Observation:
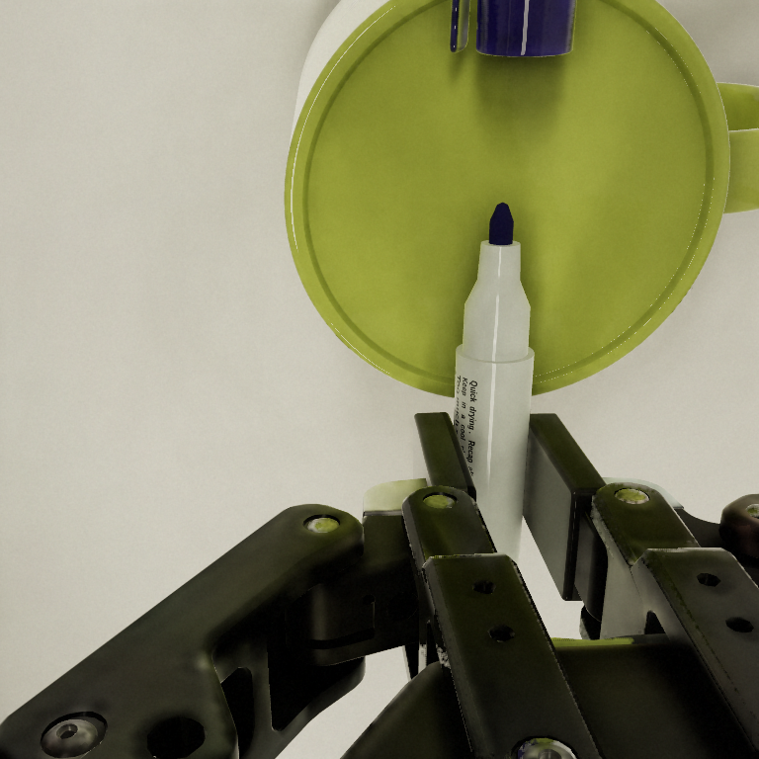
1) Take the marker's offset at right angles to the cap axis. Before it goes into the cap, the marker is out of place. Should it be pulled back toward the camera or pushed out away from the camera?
Pulled back

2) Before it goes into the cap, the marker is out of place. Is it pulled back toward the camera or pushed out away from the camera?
Pushed out

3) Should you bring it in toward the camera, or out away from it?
In toward the camera

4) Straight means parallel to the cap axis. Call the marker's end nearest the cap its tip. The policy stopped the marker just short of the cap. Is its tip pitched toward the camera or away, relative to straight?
Its tip is pitched away from the camera.

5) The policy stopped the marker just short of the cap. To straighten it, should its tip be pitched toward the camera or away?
Its tip should be pitched toward the camera.

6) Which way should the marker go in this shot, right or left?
It should go right.

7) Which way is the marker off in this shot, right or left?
It's off to the left.

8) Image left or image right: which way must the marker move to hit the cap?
Image right
